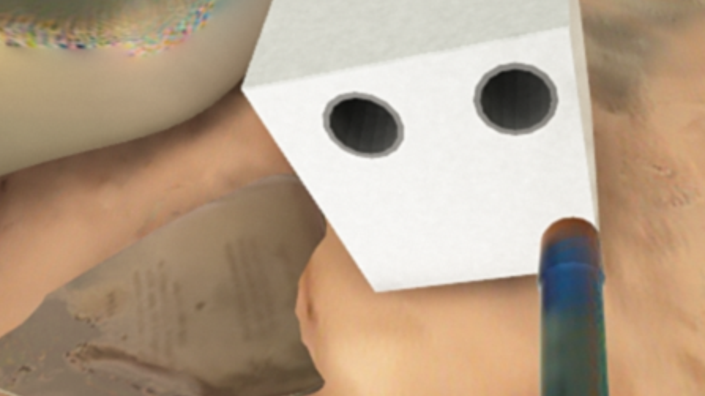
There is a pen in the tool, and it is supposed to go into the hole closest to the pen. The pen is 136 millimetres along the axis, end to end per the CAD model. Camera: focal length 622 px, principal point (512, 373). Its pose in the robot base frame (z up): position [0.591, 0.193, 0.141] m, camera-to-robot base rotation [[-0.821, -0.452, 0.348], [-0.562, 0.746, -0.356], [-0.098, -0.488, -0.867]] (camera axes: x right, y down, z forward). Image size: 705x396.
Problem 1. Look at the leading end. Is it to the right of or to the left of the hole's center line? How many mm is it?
Right, 8.1 mm
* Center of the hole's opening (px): (515, 101)
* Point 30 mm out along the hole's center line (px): (512, 239)
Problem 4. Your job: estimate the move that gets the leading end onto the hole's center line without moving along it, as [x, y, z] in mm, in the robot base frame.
[6.9, 4.5, -2.6]
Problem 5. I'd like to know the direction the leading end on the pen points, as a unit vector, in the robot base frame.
[0.54, -0.84, 0.00]
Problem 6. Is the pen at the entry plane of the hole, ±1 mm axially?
No
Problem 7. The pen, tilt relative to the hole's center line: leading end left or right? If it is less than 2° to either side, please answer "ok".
ok
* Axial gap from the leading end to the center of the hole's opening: 31.4 mm
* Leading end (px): (570, 231)
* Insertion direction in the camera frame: [0.02, -0.87, 0.49]
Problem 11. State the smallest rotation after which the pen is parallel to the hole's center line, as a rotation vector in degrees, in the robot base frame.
[0, 0, 0]
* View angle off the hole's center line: 37°
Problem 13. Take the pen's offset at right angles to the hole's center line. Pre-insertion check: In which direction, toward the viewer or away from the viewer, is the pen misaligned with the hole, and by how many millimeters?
Toward the viewer, 3.1 mm
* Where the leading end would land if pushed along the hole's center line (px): (565, 83)
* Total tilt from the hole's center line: 0°
